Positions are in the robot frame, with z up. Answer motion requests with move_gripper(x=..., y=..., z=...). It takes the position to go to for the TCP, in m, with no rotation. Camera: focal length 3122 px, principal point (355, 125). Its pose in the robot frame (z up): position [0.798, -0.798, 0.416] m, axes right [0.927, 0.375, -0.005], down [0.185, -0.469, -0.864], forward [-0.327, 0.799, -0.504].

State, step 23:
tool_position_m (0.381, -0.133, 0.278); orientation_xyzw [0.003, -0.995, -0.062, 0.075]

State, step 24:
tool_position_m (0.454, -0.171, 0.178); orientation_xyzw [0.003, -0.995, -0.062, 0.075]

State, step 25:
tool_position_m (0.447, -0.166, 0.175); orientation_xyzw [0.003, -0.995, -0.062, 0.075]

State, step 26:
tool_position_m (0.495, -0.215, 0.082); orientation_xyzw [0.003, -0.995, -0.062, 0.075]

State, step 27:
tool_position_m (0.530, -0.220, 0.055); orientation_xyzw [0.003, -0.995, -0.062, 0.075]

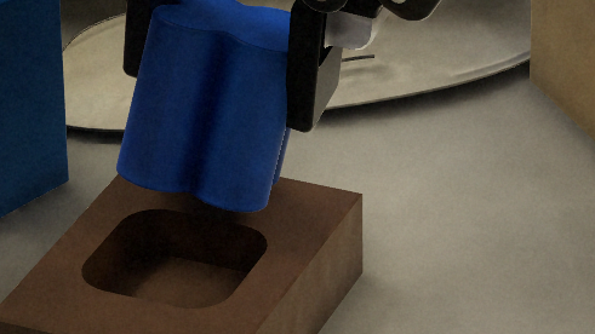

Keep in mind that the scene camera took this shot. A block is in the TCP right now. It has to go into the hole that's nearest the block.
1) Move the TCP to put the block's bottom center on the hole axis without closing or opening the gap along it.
move_gripper(x=0.532, y=-0.239, z=0.055)
